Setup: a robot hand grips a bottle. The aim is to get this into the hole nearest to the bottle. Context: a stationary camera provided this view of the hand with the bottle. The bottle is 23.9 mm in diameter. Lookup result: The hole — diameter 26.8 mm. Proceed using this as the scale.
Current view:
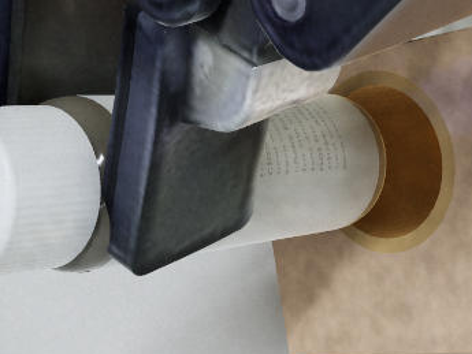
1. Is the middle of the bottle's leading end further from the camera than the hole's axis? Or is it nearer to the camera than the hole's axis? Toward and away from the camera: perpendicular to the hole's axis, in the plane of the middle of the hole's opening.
Further

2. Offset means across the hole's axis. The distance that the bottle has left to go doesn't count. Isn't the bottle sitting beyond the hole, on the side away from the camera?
Yes

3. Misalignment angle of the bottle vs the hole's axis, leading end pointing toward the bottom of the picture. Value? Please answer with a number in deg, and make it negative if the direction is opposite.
3

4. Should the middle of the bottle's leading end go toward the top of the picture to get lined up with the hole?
No

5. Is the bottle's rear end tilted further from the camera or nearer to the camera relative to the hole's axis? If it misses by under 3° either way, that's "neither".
Nearer

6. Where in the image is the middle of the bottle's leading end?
[335, 160]

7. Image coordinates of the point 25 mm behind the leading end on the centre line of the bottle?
[241, 169]

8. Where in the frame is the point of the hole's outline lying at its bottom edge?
[393, 238]

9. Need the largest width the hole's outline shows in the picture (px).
154

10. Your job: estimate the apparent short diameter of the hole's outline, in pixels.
119

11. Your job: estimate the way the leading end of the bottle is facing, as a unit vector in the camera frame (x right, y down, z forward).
[0.52, -0.01, 0.85]

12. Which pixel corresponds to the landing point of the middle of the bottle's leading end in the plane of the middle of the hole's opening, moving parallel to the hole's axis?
[343, 159]
